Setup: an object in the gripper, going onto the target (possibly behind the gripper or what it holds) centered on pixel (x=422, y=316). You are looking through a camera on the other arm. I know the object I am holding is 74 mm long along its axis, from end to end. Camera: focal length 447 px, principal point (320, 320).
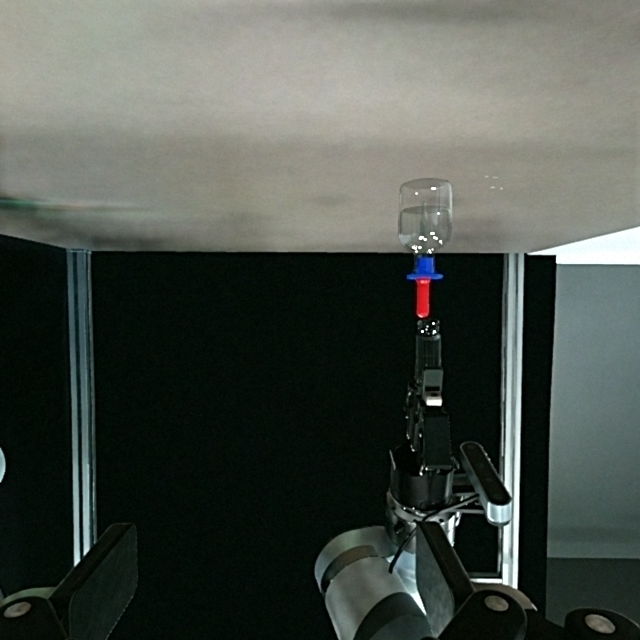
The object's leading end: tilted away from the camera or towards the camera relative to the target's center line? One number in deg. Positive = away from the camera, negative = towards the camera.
-16.6
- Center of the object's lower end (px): (428, 321)
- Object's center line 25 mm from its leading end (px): (428, 342)
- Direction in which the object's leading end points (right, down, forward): [-0.08, -0.95, -0.31]
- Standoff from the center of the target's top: 4.7 mm
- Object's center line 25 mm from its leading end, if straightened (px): (428, 343)
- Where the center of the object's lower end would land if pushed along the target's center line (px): (428, 317)
